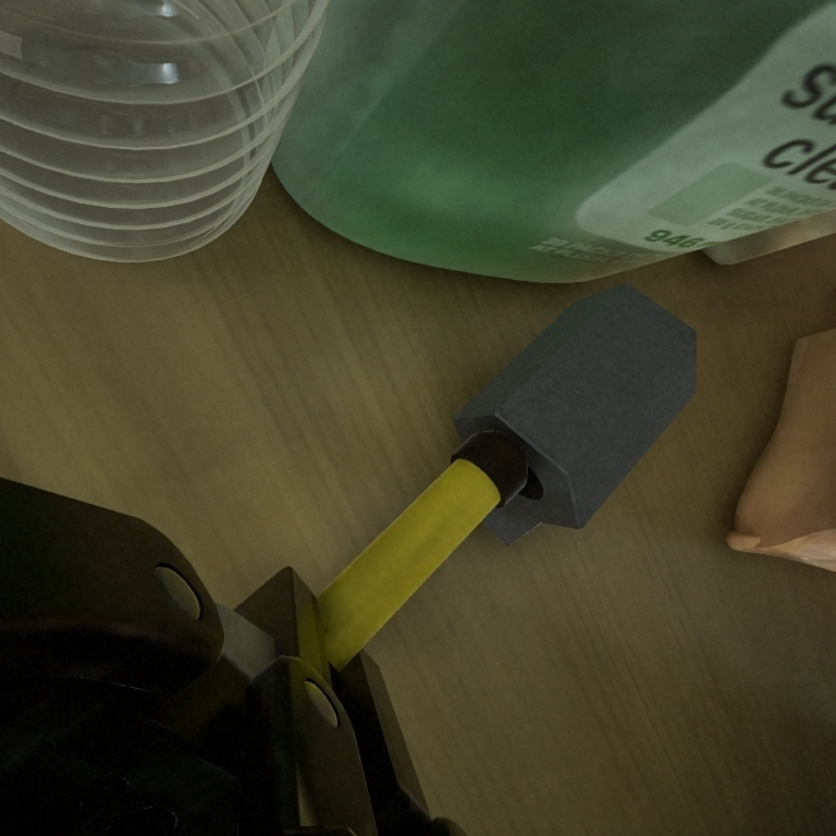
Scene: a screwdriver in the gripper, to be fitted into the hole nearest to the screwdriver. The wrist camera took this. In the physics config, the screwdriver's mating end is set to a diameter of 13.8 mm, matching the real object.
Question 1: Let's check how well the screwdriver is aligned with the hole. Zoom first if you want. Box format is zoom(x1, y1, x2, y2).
zoom(300, 310, 640, 650)
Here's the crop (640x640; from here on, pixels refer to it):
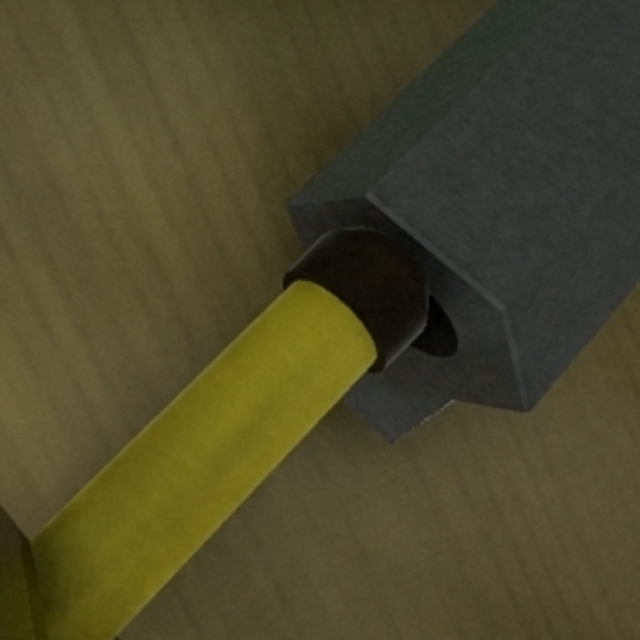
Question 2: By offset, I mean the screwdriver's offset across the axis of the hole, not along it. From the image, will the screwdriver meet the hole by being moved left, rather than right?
No
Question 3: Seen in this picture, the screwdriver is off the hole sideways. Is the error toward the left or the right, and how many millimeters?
Toward the left, 3.8 mm
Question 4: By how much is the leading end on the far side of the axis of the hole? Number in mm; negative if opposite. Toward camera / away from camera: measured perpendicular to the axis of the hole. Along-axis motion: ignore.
-9.1
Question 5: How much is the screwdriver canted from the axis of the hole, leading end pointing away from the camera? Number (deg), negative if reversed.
1
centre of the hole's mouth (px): (400,305)
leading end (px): (390,263)
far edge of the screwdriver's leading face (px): (374,281)
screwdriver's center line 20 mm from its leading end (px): (259,397)
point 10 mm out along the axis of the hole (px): (342,367)
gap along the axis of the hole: 1.3 mm
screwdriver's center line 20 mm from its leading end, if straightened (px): (259,399)
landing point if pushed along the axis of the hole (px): (398,255)
